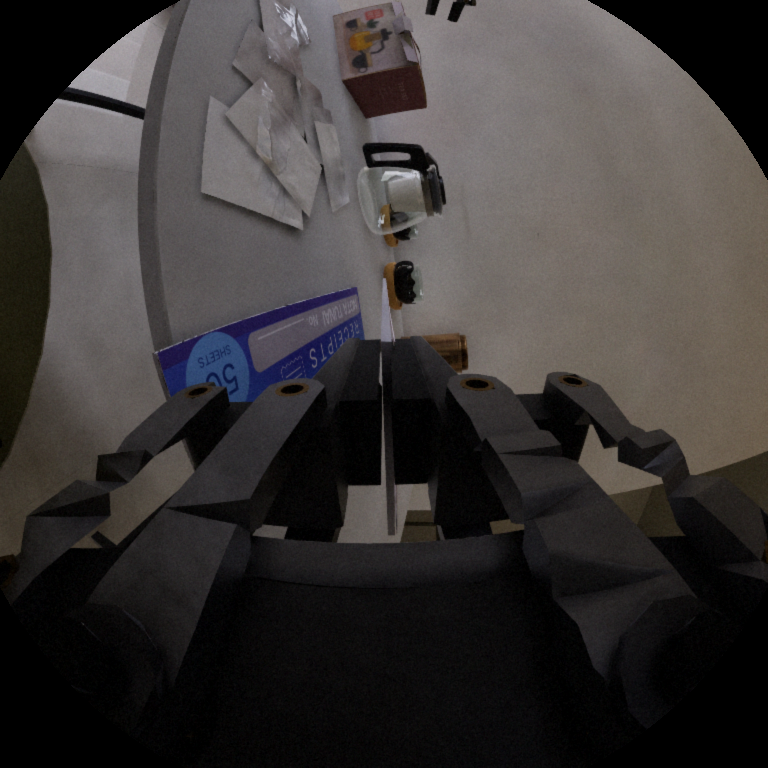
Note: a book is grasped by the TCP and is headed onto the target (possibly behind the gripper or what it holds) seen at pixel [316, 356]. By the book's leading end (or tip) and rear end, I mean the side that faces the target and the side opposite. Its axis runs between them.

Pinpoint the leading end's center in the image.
(384, 348)
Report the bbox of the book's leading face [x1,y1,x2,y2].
[380, 278, 387, 535]
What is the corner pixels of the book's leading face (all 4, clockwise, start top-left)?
(382, 278), (385, 349), (387, 535), (380, 341)
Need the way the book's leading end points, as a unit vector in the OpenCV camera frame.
[-1.00, 0.03, 0.01]
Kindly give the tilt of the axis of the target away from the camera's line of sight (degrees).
64°
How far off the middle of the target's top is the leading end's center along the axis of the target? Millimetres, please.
53.4 mm
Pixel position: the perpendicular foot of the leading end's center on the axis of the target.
(380, 350)
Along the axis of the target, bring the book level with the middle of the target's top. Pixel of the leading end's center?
(323, 353)
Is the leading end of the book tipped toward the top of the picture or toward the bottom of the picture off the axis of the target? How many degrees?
Up, 3°
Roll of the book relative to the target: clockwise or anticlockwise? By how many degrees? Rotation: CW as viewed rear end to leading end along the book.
Anticlockwise, 3°
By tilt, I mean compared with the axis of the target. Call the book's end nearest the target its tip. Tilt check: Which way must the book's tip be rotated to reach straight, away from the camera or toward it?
The tip must be rotated 13° away from the camera.
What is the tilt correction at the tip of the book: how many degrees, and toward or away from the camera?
13° away from the camera
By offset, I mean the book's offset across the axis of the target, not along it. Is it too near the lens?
No
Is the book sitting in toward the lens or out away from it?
out
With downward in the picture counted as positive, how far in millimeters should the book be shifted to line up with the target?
+1.8 mm
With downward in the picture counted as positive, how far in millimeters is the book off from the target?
-1.8 mm
